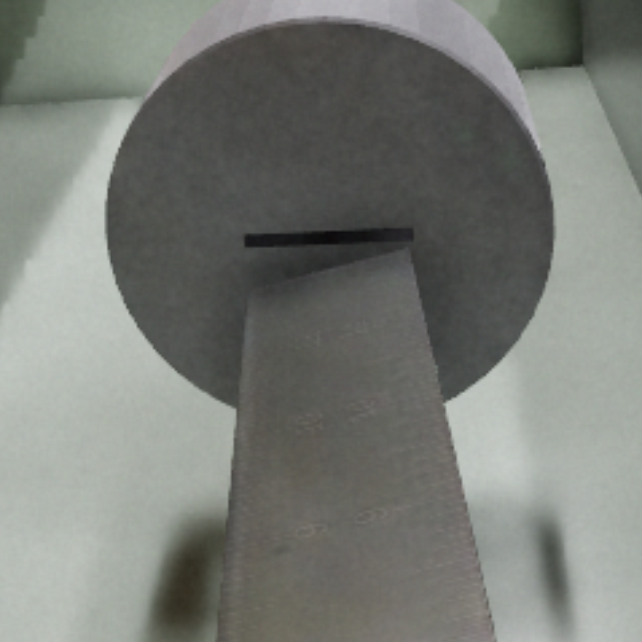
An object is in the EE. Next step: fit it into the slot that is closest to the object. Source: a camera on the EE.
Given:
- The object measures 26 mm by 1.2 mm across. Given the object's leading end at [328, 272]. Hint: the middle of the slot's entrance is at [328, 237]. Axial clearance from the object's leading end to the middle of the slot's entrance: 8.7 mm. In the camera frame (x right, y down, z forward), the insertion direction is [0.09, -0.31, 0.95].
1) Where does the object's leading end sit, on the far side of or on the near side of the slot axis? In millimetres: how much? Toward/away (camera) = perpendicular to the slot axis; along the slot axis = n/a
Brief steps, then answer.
Leading end at [328, 272], slot at [328, 237]
Gap along the axis ≈ 8.7 mm
Pushed straight in, it lands at [331, 249]
Its miss has a component of 11.1 px to the far side
Scale that way ≈ 5.69 px/mm
Offset = 11.1 / 5.69 = 2.0 mm
Answer: Far side, 2.0 mm

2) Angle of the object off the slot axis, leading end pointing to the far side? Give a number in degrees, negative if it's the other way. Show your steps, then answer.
Leading end at [328, 272]
50 mm back along its center line: [337, 414]
If it were straight, that would be at [307, 443]
The difference has a component of 30.5 px to the near side
At about 6.9 px/mm, that's 30.5 / 6.9 = 4.4 mm
Its back end leans asin(4.4 / 50) = 5° that way, so its leading end points to the far side
Answer: +5

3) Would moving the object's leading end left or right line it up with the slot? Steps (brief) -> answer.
Leading end at [328, 272], slot at [328, 237]
Gap along the axis ≈ 8.7 mm
Pushed straight in, it lands at [331, 249]
Its miss has a component of 4.5 px right
Scale that way ≈ 6.24 px/mm
Offset = 4.5 / 6.24 = 0.7 mm
Answer: Left

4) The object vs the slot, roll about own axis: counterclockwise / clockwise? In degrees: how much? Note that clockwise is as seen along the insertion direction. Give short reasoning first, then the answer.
Across its leading end, its midline runs from [247, 293] to [409, 250]
Matched to the slot, that would run from [244, 278] to [412, 266]
So it's rolled about 11° counterclockwise
Answer: Counterclockwise, 11 degrees

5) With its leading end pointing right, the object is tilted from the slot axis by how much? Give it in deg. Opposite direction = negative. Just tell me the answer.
-4

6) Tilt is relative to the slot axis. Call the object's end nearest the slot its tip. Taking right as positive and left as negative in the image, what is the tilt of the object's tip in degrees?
-4°
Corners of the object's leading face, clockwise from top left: [246, 290], [408, 247], [410, 254], [248, 296]
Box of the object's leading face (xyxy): [246, 247, 410, 296]
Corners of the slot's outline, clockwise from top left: [243, 234], [412, 227], [413, 240], [244, 248]
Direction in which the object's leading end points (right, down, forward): [0.02, -0.23, 0.97]
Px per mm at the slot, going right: 6.2
